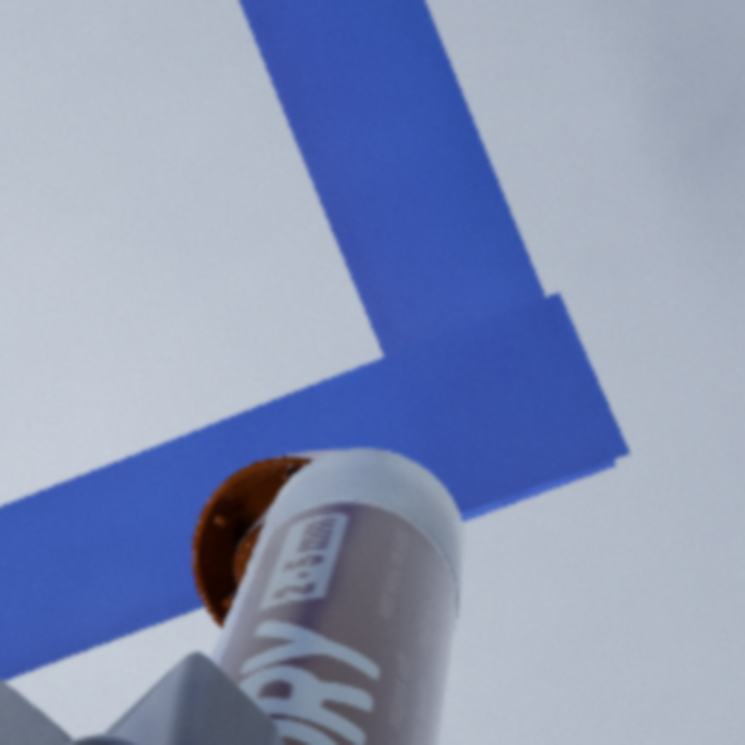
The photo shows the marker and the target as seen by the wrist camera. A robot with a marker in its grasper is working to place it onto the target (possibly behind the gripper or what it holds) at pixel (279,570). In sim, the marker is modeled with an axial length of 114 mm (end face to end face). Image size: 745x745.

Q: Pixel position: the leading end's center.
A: [365, 544]
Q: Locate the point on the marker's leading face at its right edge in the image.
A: [466, 544]
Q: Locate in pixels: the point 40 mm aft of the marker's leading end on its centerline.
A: [321, 705]
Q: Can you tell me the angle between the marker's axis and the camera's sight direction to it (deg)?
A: 18°
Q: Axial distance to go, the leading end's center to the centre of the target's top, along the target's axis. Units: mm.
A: 2.6 mm
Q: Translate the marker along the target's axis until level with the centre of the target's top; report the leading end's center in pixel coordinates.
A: [370, 539]
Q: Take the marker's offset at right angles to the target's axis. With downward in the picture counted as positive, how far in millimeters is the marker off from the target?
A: -3.1 mm
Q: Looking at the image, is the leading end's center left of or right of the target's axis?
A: right
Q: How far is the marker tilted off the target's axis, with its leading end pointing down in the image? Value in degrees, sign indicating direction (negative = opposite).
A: -7
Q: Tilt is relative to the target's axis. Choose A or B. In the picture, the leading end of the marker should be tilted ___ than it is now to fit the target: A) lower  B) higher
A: A
